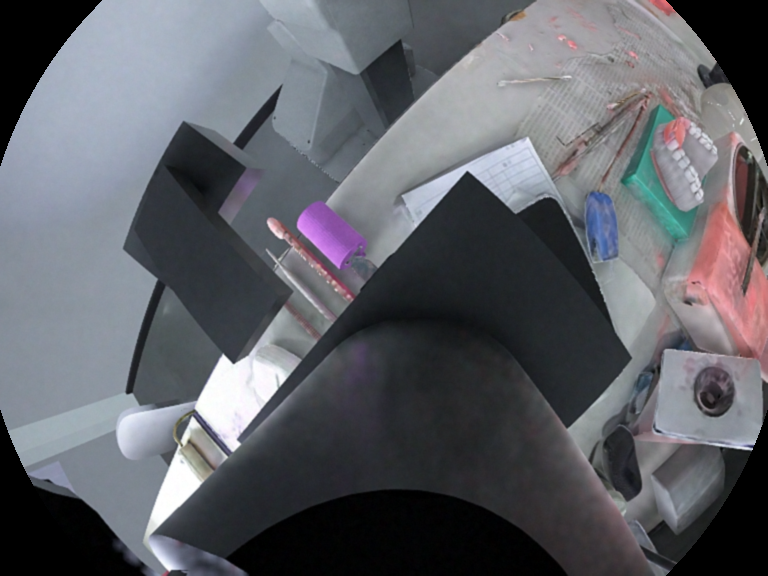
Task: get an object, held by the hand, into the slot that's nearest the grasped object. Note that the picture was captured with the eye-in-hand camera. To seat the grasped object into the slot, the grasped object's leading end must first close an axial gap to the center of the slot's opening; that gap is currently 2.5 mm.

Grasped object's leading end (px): [353, 258]
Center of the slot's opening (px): [353, 255]
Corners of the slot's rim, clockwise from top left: [359, 246], [362, 247], [348, 264], [345, 263]
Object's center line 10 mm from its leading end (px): [364, 269]
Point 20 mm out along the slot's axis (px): [376, 276]
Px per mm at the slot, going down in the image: 1.6
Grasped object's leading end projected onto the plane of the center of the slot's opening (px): [350, 255]
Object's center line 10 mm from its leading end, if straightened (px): [364, 269]
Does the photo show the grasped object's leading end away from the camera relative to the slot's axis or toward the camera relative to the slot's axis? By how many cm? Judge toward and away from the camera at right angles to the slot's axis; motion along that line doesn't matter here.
Can't tell exactly from this view: somewhere between 1.0 cm toward and 0.0 cm. A closer look or another angle would help.
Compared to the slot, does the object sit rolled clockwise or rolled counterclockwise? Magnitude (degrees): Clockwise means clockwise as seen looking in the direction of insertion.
9 degrees clockwise
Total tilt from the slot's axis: 0 degrees
